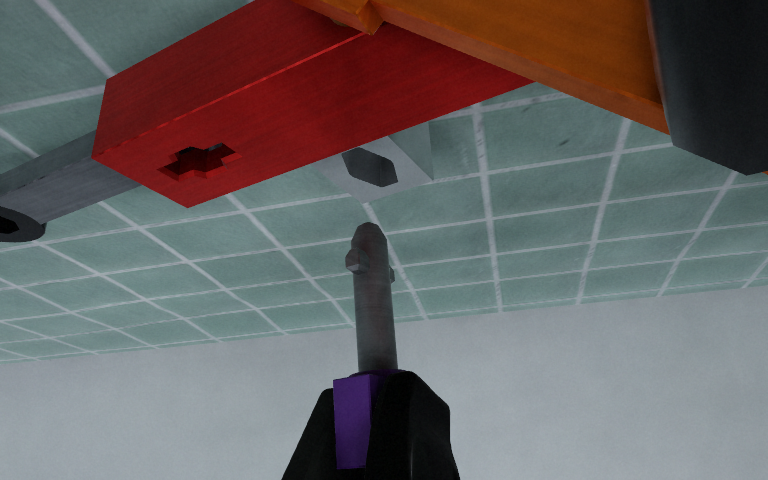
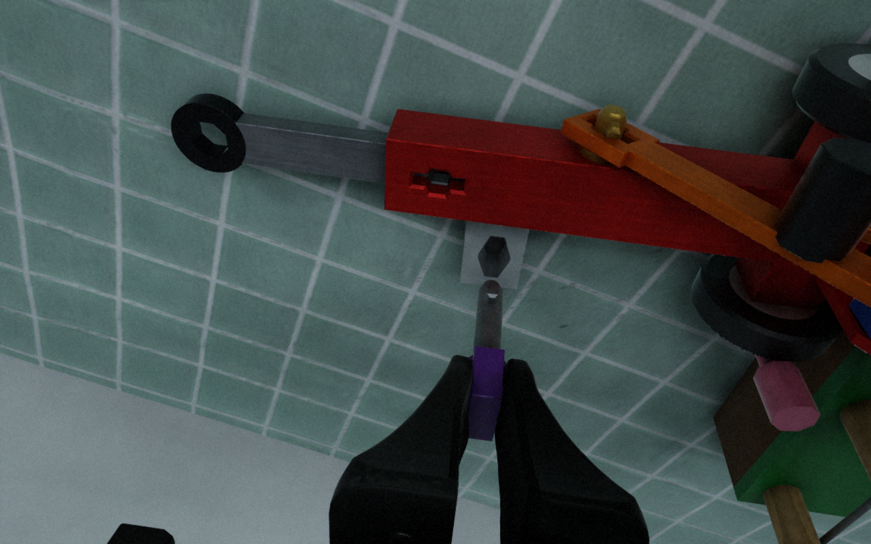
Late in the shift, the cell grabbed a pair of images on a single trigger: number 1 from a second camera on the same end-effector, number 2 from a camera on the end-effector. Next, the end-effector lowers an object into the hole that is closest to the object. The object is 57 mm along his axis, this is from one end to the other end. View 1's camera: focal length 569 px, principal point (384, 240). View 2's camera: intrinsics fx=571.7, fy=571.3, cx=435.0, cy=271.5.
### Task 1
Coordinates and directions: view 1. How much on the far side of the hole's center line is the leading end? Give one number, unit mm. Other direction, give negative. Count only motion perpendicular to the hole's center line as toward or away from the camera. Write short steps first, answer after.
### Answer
View 1: leading end at (367, 223), hole at (370, 168)
View 2: leading end at (491, 282), hole at (494, 257)
Let g be the gap along the axis, d the offset away from view 1's camera, and s the offset to the right in view 1
s ≈ -1.4 mm
In view 1 it looks 13.5 mm out along the axis: 0.85 g + 0.53 d = 13.5
In view 2 it looks -0.3 mm across the axis (right is positive): -0.57 d + 0.82 s = -0.3
Solving: g = 16.8 mm, d = -1.5 mm
Final answer: -1.5

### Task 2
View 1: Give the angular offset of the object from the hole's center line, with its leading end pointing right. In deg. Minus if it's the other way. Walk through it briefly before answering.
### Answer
Leading end at (367, 223)
30 mm back along its center line: (376, 341)
If it were straight, that would be at (372, 340)
The difference has a component of 3.8 px right
At about 4.37 px/mm, that's 3.8 / 4.37 = 0.9 mm
Its tail end leans asin(0.9 / 30) = 2° that way, so its leading end points left
Final answer: -2

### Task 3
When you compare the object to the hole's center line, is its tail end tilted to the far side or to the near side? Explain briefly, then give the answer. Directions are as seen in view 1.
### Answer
Leading end at (367, 223)
30 mm back along its center line: (376, 341)
If it were straight, that would be at (372, 340)
The difference has a component of 1.6 px to the far side
At about 1.15 px/mm, that's 1.6 / 1.15 = 1.4 mm
Its tail end leans asin(1.4 / 30) = 3° that way, so its leading end points to the near side
Final answer: far side

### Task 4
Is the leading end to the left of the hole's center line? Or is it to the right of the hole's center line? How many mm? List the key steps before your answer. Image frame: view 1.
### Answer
Leading end at (367, 223), hole at (370, 168)
Gap along the axis ≈ 17.0 mm
Pushed straight in, it lands at (365, 165)
Its miss has a component of 5.5 px left
Scale that way ≈ 3.79 px/mm
Offset = 5.5 / 3.79 = 1.5 mm
Final answer: left, 1.5 mm
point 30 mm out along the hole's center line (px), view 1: (375, 273)
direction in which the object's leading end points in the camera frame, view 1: [-0.08, -0.92, 0.38]
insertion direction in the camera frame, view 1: [-0.05, -0.90, 0.42]
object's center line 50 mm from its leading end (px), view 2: (483, 400)
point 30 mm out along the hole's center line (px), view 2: (490, 312)
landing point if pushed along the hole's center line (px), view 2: (493, 253)
